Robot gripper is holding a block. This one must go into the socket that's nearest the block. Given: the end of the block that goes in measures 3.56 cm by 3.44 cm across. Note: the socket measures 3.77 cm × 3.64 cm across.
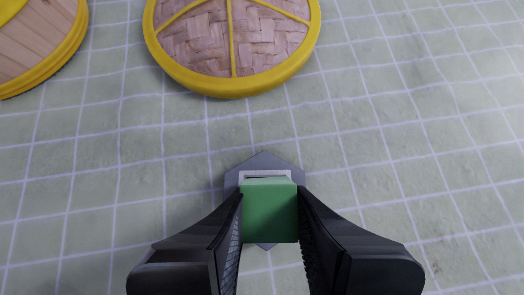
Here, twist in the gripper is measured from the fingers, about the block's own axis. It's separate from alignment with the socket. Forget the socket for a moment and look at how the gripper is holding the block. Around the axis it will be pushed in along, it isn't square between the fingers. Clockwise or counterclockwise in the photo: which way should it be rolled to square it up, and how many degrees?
clockwise, 2 degrees
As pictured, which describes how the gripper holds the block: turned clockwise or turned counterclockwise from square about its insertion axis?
It's held turned counterclockwise from square.
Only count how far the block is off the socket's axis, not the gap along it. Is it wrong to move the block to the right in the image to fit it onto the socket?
Yes
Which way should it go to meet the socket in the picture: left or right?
Left
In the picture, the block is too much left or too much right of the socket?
Too much right
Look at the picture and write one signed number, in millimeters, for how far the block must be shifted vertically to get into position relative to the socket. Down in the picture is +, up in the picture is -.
-1.4 mm
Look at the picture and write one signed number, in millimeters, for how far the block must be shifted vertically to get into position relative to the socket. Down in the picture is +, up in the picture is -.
-1.4 mm
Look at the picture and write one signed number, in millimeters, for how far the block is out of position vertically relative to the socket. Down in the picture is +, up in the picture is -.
+1.4 mm
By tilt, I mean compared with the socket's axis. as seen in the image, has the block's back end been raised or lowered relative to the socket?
it's been lowered.
